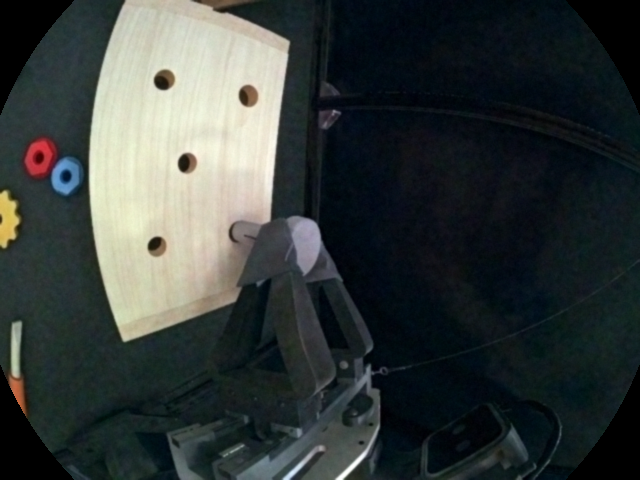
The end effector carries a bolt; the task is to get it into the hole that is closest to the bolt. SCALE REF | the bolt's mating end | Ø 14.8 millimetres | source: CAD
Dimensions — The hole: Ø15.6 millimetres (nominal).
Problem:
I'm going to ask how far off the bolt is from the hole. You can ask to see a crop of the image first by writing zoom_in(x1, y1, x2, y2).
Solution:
zoom_in(200, 180, 300, 280)
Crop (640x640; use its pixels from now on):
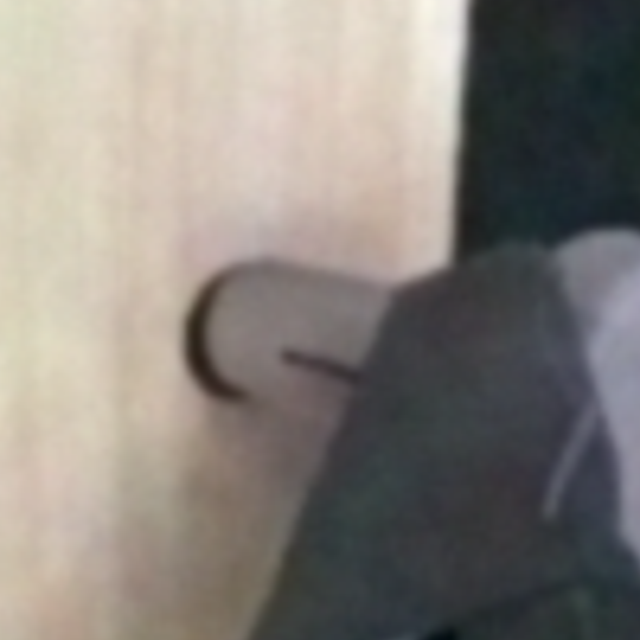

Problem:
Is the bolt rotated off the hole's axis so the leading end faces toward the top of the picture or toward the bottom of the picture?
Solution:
Down

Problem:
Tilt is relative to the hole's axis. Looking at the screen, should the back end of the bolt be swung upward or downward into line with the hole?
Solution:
downward

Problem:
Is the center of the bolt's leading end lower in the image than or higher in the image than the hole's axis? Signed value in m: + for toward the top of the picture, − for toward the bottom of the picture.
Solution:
0.0014

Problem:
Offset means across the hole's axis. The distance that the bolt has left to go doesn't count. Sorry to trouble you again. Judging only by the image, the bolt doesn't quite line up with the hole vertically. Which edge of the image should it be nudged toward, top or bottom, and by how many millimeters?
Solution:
Bottom, 1.4 mm

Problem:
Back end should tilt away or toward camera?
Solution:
toward

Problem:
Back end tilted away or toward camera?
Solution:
away
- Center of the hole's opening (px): (243, 332)
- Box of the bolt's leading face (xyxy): [204, 257, 305, 389]
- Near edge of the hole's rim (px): (189, 308)
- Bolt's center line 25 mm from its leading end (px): (422, 371)
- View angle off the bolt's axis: 42.1°
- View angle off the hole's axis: 36.5°
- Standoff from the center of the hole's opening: 0.0040 m
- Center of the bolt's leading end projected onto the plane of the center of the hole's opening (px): (236, 315)
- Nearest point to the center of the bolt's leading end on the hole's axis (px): (262, 340)
